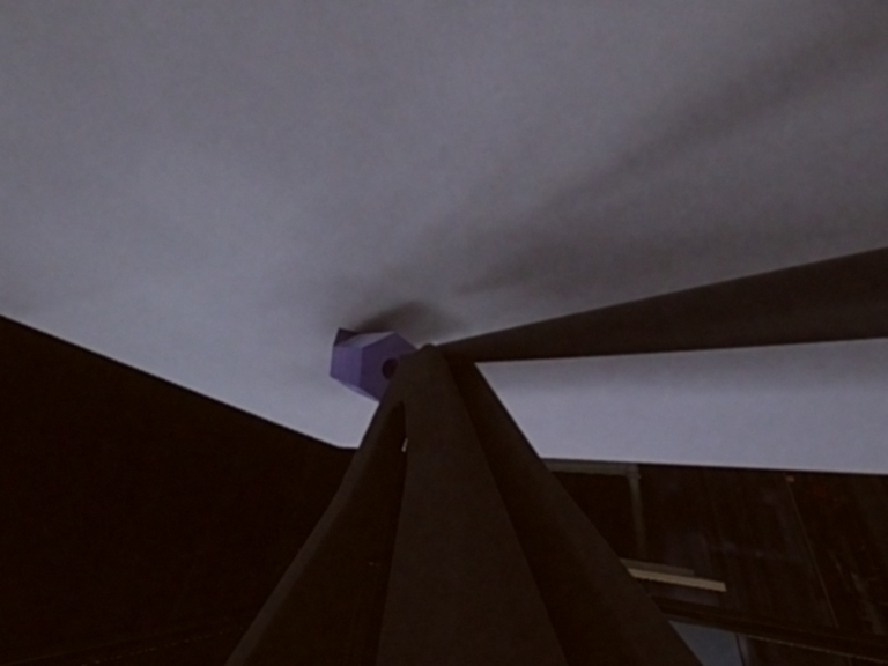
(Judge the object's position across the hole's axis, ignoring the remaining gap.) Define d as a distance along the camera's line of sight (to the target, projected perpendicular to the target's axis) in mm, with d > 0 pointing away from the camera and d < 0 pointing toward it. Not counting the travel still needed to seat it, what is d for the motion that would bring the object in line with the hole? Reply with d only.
4

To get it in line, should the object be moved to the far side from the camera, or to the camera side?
To the far side from the camera, 4 mm.

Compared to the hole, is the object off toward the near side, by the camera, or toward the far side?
Toward the near side, 4 mm.

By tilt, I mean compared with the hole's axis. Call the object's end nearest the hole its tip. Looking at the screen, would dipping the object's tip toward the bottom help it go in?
No

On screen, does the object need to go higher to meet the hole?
No
